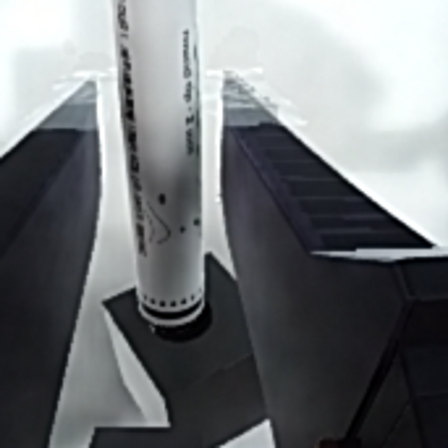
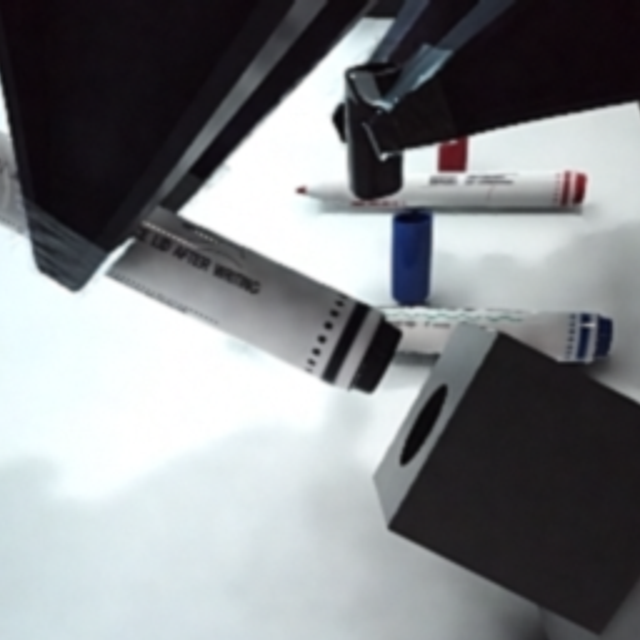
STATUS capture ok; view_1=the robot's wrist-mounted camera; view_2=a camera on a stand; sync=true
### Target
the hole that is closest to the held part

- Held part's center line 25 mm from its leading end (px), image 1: (167, 236)

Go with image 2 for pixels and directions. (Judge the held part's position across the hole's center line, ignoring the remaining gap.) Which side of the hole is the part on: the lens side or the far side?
the lens side

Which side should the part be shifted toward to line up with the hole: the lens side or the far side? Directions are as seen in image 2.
the far side
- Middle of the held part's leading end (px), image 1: (171, 315)
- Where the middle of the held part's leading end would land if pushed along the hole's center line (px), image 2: (447, 394)

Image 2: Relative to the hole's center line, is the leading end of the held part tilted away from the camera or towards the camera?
Towards

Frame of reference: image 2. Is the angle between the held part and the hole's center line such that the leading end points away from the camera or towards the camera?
Towards
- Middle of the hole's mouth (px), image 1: (180, 316)
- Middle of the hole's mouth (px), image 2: (422, 425)
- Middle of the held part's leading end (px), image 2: (388, 364)
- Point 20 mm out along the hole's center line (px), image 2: (326, 375)
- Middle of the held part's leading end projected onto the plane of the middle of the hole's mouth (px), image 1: (176, 344)
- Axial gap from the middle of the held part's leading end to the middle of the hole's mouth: 11.8 mm

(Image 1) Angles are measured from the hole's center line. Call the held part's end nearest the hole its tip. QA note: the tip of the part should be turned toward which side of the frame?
Right

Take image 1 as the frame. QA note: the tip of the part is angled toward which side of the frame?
Left
